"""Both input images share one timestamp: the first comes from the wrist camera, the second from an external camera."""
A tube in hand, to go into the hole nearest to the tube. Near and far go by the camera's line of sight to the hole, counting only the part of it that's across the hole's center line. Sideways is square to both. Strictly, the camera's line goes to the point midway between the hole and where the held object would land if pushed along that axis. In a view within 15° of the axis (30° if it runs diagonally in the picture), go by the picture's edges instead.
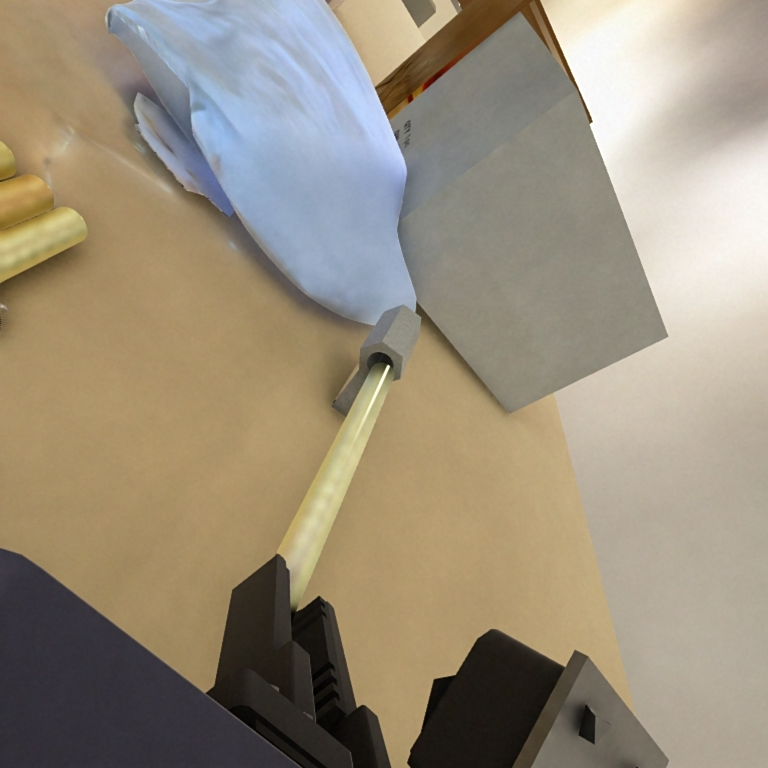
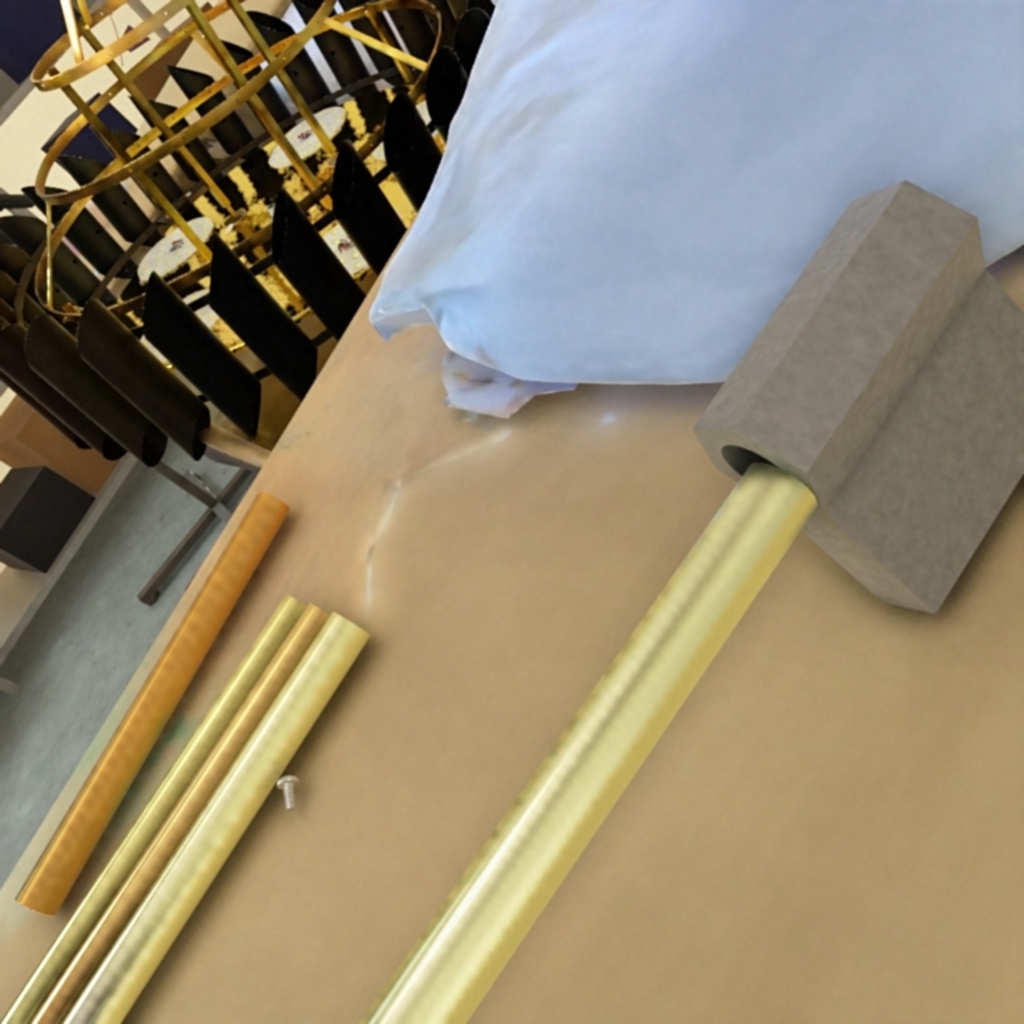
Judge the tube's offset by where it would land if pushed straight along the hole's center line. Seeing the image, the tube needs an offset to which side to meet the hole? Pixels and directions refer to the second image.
The left
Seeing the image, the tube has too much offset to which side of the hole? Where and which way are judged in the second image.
The right
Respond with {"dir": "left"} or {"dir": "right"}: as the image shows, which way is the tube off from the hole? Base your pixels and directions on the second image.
{"dir": "right"}
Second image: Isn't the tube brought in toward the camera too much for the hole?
Yes
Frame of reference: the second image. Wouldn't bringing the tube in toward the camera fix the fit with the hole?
No
